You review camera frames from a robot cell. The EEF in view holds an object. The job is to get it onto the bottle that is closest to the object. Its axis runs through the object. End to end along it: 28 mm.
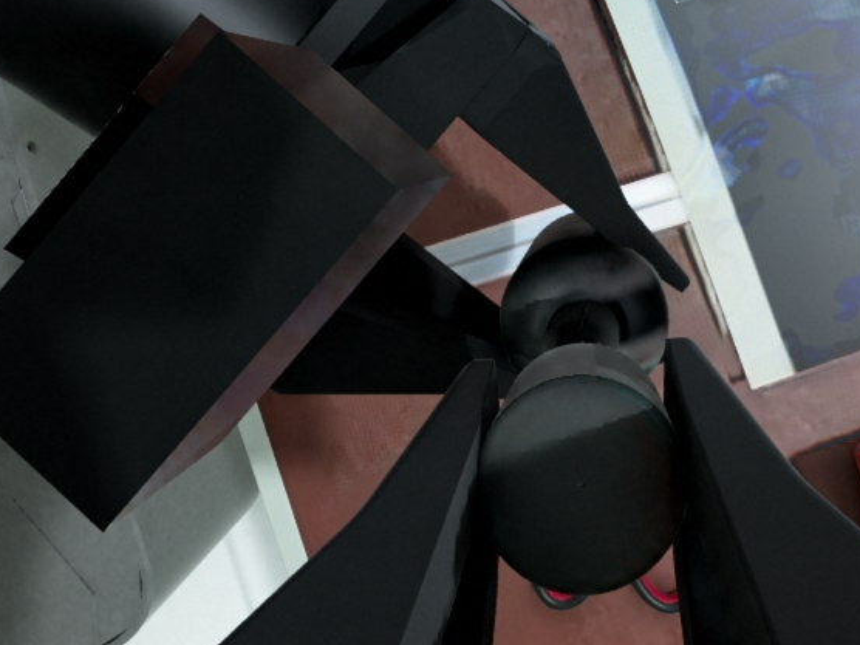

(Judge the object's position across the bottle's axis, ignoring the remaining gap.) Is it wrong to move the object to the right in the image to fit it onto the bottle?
Yes

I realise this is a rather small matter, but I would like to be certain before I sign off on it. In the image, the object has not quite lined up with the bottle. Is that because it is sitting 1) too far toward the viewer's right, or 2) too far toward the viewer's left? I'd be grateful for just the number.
1

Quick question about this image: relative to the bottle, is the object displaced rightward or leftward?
It's displaced rightward.

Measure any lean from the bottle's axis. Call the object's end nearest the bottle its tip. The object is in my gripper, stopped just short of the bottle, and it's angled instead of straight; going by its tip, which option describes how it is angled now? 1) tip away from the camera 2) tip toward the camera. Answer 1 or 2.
1

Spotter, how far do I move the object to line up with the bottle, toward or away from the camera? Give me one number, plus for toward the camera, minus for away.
-5.0 mm
